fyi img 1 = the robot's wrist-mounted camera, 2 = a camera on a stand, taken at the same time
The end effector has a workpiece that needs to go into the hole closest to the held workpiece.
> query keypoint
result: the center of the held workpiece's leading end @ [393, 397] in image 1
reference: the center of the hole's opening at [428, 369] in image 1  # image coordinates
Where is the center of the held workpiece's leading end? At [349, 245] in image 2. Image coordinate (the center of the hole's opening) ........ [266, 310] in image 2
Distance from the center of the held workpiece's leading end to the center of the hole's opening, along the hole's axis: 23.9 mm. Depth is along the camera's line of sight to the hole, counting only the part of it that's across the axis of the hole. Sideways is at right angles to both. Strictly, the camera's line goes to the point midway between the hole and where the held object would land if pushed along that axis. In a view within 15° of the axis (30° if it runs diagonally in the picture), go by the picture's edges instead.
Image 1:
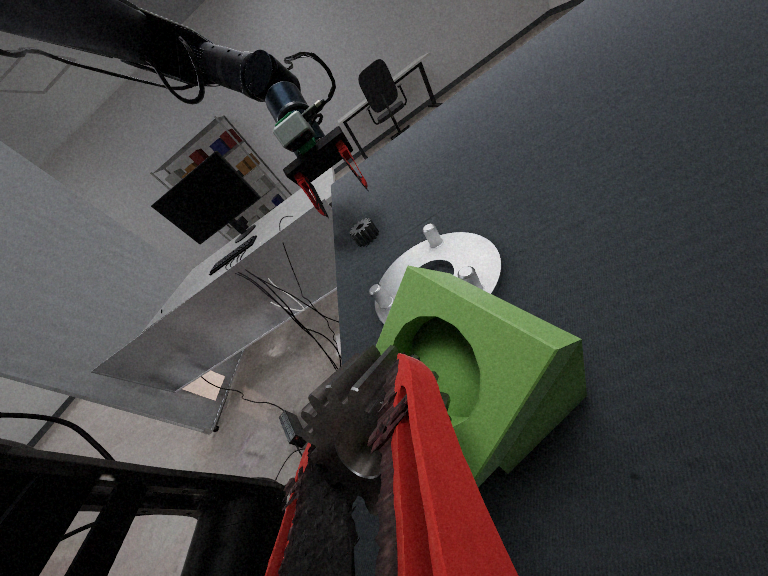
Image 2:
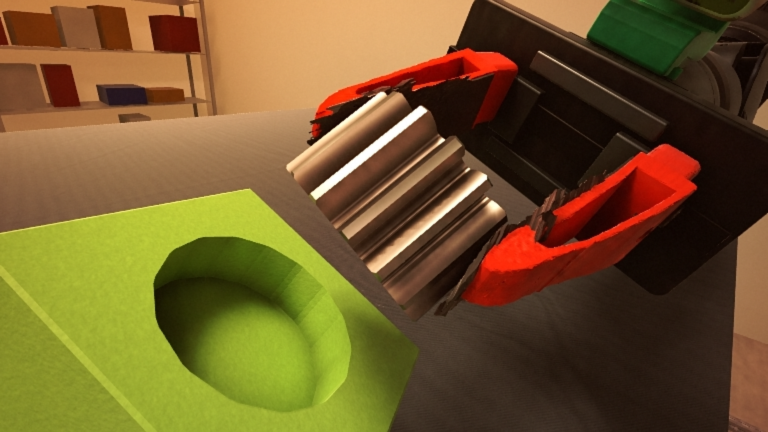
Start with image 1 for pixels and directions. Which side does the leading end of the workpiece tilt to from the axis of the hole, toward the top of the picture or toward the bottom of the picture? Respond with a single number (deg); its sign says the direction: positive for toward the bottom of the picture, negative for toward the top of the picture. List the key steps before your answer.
Leading end at [393, 397]
20 mm back along its center line: [367, 438]
If it were straight, that would be at [349, 412]
The difference has a component of 30.7 px toward the bottom of the picture
At about 3.65 px/mm, that's 30.7 / 3.65 = 8.4 mm
Its rear end leans asin(8.4 / 20) = 25° that way, so its leading end points toward the top of the picture
=> -25
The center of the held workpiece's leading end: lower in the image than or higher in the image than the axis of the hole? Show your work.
Leading end at [393, 397], hole at [428, 369]
Gap along the axis ≈ 23.9 mm
Pushed straight in, it lands at [431, 384]
Its miss has a component of 15.1 px toward the bottom of the picture
Scale that way ≈ 2.46 px/mm
Offset = 15.1 / 2.46 = 6.1 mm
=> lower
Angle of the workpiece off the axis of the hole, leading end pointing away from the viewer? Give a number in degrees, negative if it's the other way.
11
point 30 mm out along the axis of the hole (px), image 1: [378, 382]
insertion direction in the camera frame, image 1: [0.72, 0.07, 0.69]
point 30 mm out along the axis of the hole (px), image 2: [343, 214]
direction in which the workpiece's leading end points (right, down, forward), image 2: [-0.77, 0.63, -0.11]
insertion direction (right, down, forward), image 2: [-0.62, 0.72, 0.32]
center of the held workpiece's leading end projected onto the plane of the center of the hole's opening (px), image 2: [290, 315]
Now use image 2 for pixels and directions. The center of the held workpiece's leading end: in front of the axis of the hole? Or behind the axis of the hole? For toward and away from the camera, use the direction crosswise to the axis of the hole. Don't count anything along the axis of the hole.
behind
